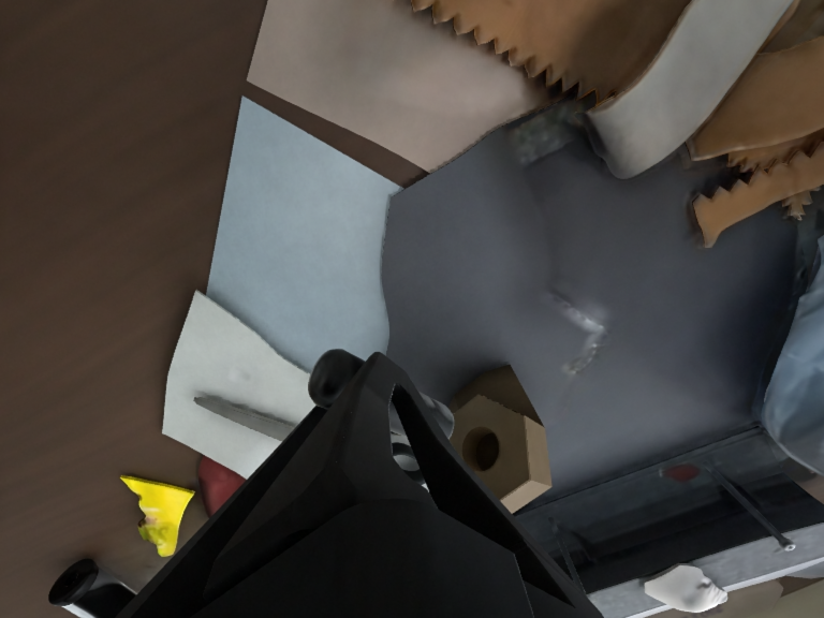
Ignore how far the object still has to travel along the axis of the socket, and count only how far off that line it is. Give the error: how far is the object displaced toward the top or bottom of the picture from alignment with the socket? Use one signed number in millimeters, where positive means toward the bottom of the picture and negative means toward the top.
-2.2 mm
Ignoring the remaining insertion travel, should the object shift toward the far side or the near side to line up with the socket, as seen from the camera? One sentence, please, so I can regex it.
It should shift toward the near side.
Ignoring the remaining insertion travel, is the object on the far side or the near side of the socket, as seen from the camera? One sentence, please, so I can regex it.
It is on the far side.
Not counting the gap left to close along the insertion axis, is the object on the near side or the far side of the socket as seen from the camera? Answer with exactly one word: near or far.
far
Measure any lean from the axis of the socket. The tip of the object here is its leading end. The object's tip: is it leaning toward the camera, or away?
toward
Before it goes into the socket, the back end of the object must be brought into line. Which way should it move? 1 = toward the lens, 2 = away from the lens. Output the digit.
1
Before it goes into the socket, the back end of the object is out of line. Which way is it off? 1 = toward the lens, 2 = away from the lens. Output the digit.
2
